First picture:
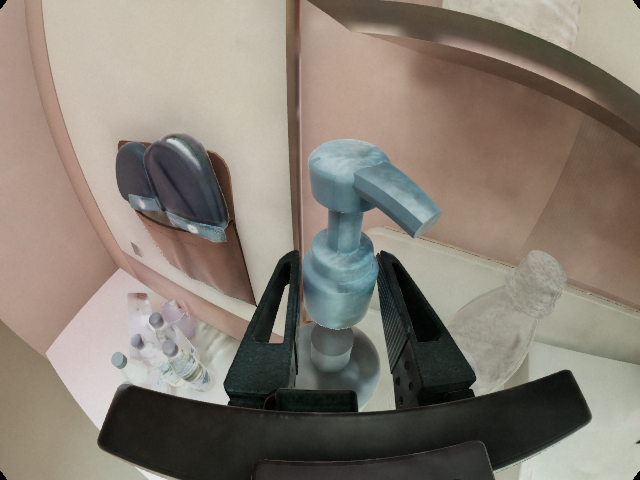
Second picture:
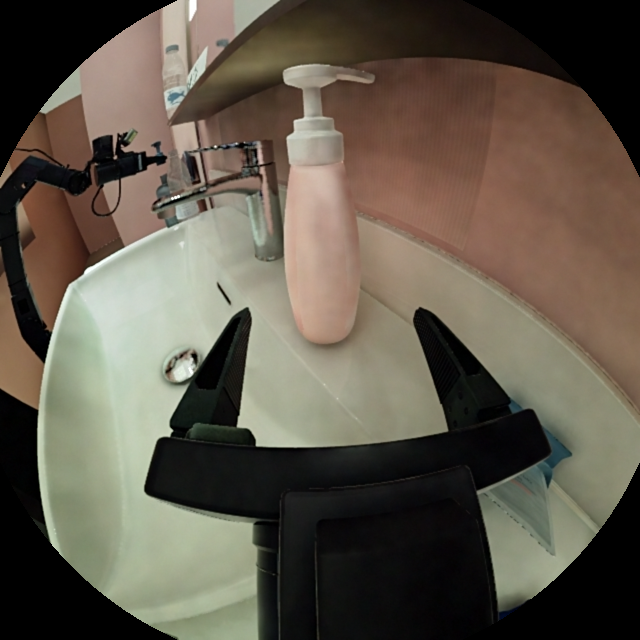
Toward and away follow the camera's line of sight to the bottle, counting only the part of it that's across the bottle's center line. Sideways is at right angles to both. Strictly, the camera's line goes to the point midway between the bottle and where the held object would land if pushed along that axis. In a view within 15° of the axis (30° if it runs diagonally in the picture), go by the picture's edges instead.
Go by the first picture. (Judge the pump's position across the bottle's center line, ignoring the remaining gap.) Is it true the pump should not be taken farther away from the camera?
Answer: Yes

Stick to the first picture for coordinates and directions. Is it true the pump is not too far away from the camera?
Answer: No
